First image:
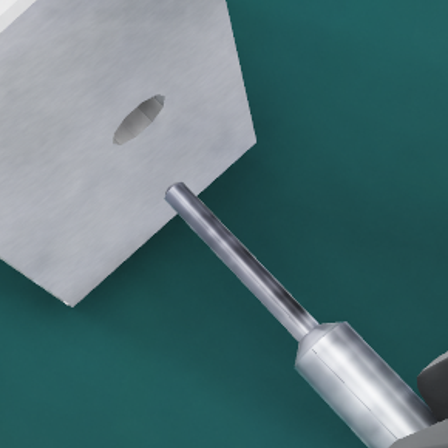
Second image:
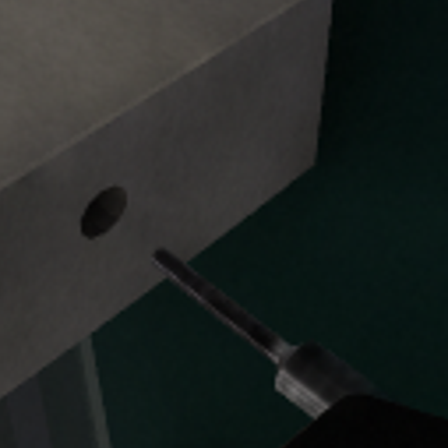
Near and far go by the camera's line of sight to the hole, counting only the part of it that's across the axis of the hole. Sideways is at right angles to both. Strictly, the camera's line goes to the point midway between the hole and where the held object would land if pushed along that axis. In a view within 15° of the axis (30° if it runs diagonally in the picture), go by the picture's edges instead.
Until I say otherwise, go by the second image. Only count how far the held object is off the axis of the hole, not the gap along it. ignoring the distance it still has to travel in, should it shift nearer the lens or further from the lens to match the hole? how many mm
nearer the lens, 2 mm
